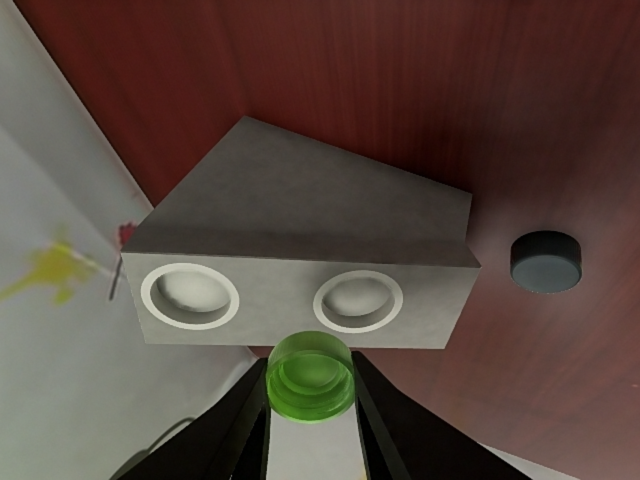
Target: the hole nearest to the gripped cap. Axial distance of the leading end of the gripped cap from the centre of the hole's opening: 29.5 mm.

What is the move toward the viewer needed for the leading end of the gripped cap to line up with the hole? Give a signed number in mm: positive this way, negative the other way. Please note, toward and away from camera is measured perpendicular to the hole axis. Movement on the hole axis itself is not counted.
-3.1

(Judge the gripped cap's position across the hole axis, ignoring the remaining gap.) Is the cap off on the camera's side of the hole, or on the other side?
the camera's side

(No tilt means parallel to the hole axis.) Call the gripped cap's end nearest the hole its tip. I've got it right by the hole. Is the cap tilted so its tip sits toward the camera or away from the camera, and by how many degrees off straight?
Tip away from the camera, 15°

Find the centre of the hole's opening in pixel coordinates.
(358, 303)

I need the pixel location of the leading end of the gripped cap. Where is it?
(311, 363)

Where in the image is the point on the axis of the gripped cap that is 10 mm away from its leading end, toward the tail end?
(311, 383)

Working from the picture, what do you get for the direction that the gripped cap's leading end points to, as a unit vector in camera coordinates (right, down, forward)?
[-0.04, -0.33, 0.94]

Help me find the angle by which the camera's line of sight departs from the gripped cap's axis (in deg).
39

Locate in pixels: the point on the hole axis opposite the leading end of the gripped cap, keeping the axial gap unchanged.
(370, 361)

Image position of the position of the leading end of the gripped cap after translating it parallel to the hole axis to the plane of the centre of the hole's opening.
(308, 304)

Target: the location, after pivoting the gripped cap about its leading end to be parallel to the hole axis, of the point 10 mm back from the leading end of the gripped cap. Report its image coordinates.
(312, 388)
